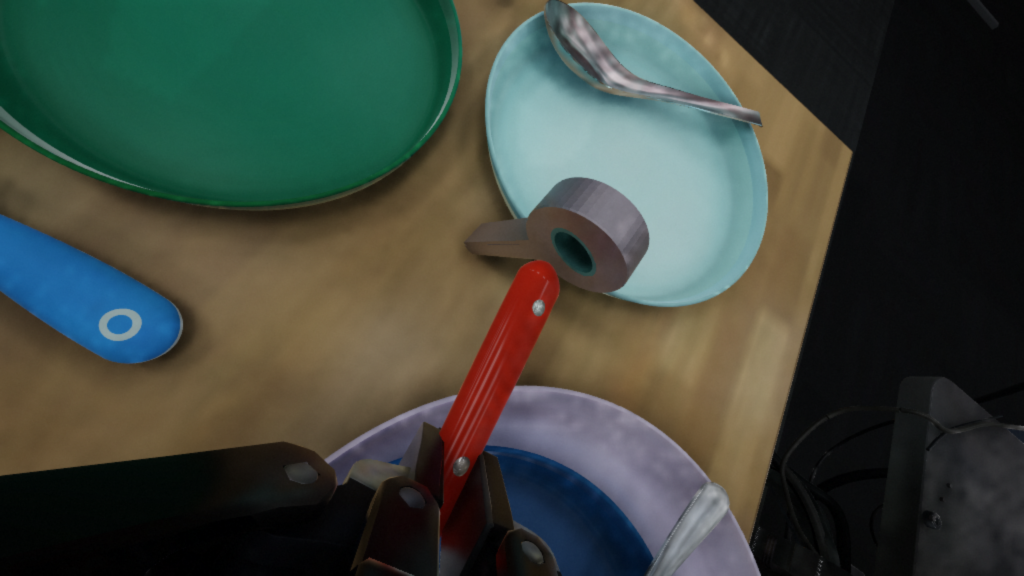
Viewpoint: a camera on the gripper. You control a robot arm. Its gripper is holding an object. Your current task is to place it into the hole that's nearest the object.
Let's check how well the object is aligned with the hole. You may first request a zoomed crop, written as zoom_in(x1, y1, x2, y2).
zoom_in(330, 120, 670, 460)
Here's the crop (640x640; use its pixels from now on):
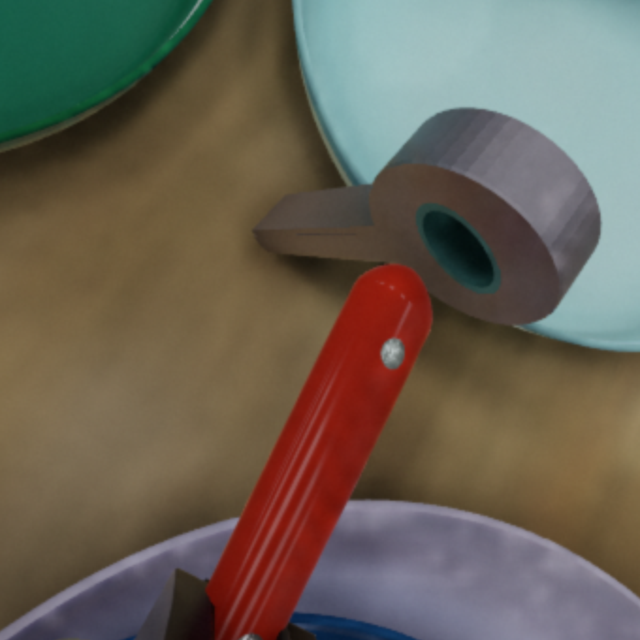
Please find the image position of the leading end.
[411, 269]
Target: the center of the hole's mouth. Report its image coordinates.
[458, 250]
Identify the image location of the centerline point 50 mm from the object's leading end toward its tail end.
[280, 528]
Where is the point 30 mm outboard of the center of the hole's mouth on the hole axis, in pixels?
[362, 374]
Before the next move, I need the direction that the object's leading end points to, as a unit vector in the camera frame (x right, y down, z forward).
[0.45, -0.85, 0.28]
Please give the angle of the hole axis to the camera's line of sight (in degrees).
58 degrees
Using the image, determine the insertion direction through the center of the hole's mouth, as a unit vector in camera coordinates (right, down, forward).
[0.59, -0.72, 0.37]
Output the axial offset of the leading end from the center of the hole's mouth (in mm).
8 mm
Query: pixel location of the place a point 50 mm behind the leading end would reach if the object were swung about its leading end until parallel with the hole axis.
[232, 495]
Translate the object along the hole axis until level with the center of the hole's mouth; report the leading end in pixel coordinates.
[435, 240]
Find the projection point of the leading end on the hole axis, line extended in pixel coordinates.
[434, 280]
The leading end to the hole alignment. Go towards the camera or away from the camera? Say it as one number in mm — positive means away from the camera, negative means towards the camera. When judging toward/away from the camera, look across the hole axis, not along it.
-2
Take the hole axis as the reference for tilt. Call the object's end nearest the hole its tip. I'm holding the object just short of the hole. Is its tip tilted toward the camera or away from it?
Toward the camera.
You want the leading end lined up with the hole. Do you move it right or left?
Right
